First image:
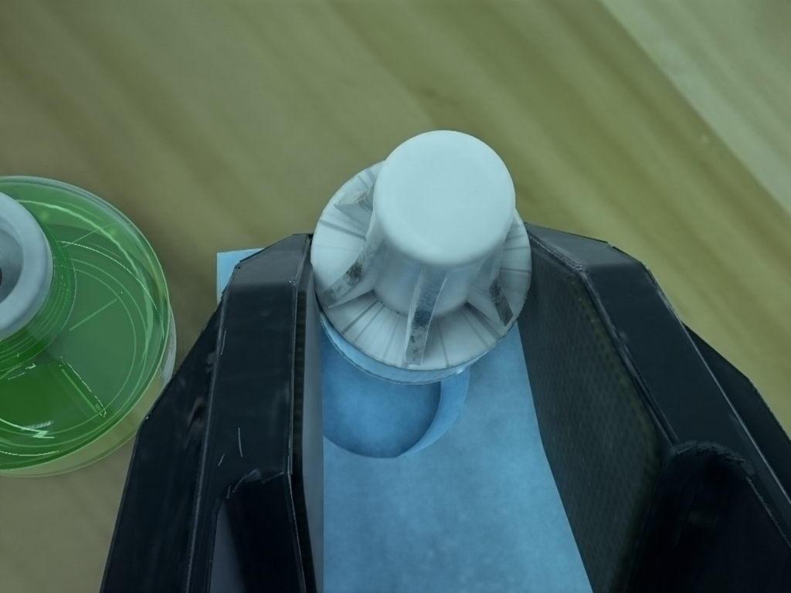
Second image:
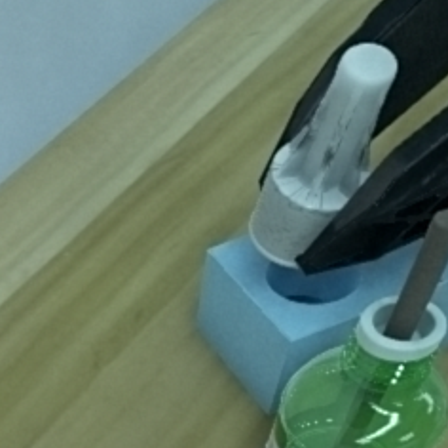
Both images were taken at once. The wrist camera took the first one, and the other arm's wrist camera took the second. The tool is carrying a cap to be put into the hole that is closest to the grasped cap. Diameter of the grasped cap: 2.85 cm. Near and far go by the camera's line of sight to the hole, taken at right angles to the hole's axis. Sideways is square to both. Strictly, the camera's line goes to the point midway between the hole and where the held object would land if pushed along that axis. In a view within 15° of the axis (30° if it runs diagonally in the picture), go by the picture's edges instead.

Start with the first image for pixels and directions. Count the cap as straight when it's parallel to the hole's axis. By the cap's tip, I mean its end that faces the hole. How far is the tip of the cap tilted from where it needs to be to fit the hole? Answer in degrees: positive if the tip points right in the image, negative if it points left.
+10°

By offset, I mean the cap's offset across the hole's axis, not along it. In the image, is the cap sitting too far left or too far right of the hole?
Right

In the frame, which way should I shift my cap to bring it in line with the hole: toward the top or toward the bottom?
bottom

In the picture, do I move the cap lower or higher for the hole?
Move it lower in the picture.

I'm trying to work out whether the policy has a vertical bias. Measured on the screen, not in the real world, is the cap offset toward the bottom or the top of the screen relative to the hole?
Top

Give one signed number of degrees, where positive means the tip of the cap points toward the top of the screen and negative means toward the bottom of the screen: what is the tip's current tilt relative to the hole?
5

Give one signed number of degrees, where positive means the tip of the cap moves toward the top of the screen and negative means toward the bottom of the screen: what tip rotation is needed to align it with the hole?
-5

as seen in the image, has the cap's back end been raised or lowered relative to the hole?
it's been lowered.
